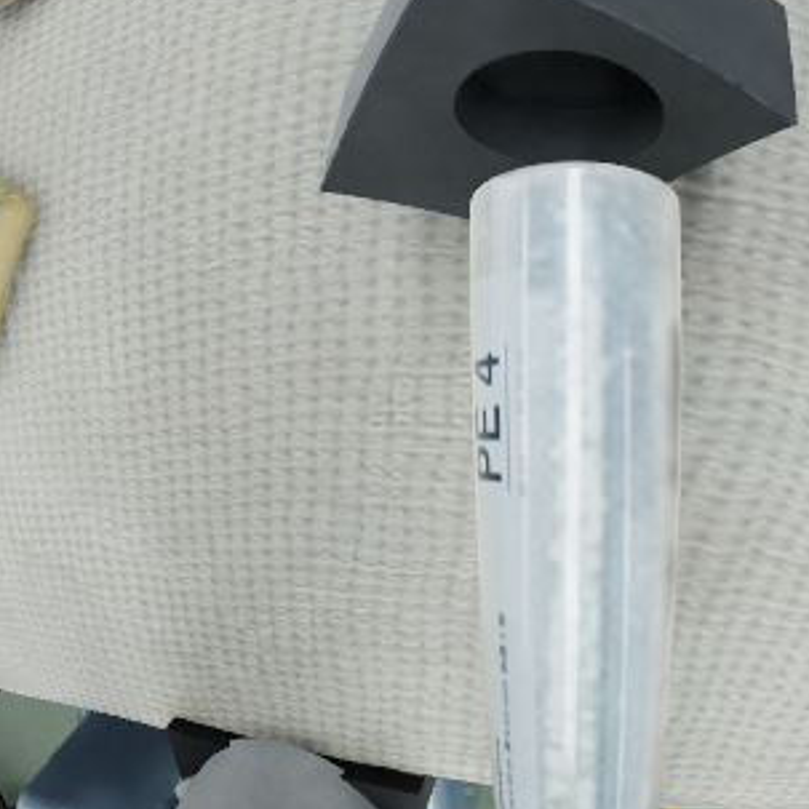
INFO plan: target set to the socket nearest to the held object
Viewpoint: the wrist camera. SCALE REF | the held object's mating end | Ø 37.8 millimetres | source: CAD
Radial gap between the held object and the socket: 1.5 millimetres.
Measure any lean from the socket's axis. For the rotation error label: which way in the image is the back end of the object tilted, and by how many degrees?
Right, 5.8°
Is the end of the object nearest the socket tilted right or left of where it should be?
left
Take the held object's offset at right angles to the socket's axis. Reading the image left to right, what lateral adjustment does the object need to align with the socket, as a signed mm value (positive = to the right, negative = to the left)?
-4.5 mm
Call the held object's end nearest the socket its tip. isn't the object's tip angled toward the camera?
yes
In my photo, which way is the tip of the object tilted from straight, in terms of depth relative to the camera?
Toward the camera
